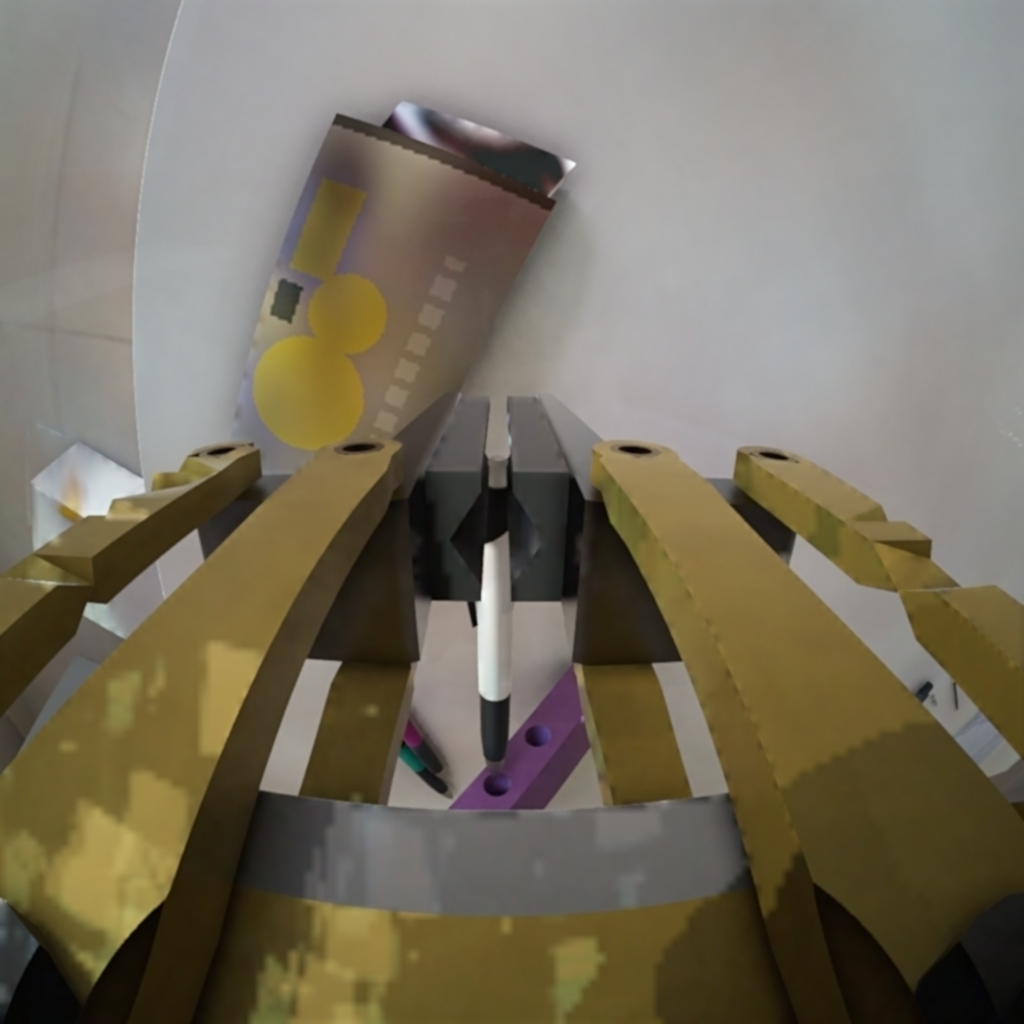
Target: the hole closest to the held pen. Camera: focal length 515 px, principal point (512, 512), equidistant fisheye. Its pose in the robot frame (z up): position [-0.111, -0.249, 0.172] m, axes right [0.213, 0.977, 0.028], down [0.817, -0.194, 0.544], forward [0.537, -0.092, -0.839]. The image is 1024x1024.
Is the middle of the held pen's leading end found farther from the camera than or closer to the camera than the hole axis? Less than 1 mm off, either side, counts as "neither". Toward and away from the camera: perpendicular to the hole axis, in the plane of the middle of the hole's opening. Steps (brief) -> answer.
Leading end at (494, 777), hole at (496, 784)
Gap along the axis ≈ 7.0 mm
Pushed straight in, it lands at (496, 784)
Its miss has a component of 0.2 px farther from the camera
Scale that way ≈ 2.0 px/mm
Offset = 0.2 / 2.0 = 0.1 mm
Answer: neither
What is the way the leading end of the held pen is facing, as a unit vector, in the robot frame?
[0.96, -0.24, 0.11]
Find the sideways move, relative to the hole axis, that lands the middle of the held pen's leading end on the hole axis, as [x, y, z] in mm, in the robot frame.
[0.0, 0.2, 0.1]
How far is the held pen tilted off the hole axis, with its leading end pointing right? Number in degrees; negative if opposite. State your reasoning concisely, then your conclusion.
Leading end at (494, 777)
50 mm back along its center line: (495, 698)
If it were straight, that would be at (477, 711)
The difference has a component of 20.3 px right
At about 2.89 px/mm, that's 20.3 / 2.89 = 7.0 mm
Its tail end leans asin(7.0 / 50) = 8° that way, so its leading end points left
Answer: -8
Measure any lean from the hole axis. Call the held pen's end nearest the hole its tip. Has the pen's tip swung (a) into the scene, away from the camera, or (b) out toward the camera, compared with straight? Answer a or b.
b
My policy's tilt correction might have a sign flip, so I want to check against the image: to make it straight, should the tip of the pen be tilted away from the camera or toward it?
The tip should be tilted away from the camera.
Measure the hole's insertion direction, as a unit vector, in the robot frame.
[0.99, -0.12, 0.00]
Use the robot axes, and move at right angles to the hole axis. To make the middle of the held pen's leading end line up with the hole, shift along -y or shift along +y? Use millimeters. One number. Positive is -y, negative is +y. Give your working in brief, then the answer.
Move right ≈ 0.1 mm, along [0.12, 0.97, -0.21]
Move farther from the camera ≈ -0.1 mm, along [-0.03, -0.21, -0.98]
y: 0.1 × 0.97 + -0.1 × -0.21 = 0.1 mm
Answer: -0.1
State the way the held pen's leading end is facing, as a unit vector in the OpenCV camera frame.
[-0.03, 0.89, 0.45]
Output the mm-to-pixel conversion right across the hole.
2.3
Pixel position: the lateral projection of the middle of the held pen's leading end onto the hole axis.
(495, 777)
